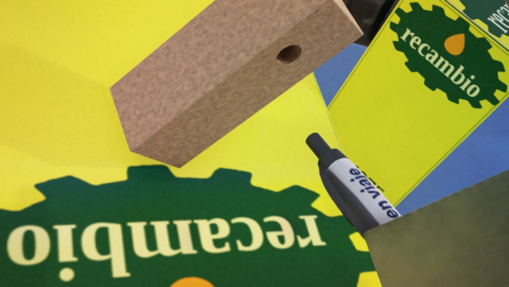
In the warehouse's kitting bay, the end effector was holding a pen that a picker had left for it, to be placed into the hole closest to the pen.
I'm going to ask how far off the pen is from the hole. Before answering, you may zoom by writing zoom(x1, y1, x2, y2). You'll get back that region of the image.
zoom(160, 10, 380, 230)
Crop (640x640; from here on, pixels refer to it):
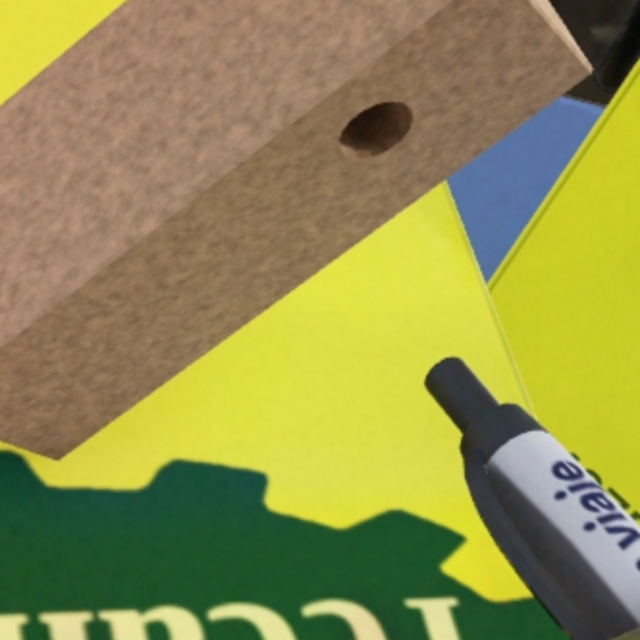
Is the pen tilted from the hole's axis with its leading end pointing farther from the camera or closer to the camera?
Farther
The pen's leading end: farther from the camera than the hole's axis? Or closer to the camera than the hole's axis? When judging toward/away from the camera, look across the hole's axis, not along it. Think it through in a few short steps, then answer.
Leading end at (444, 374), hole at (376, 130)
Gap along the axis ≈ 28.8 mm
Pushed straight in, it lands at (343, 182)
Its miss has a component of 29.8 px farther from the camera
Scale that way ≈ 4.78 px/mm
Offset = 29.8 / 4.78 = 6.2 mm
So: Farther
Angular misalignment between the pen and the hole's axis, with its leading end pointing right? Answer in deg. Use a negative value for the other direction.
-10
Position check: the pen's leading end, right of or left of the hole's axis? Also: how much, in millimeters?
6.2 mm left
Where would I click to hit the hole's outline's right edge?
(412, 110)
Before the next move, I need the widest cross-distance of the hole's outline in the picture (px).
81
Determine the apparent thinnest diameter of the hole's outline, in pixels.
46
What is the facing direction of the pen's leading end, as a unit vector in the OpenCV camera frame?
[-0.46, -0.63, 0.63]
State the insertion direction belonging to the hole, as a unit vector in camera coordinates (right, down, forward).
[-0.37, -0.80, 0.47]
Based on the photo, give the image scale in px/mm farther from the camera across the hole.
4.9
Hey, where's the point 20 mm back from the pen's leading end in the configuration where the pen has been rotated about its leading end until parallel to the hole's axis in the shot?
(523, 525)
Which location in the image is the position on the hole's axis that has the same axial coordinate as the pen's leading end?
(482, 325)
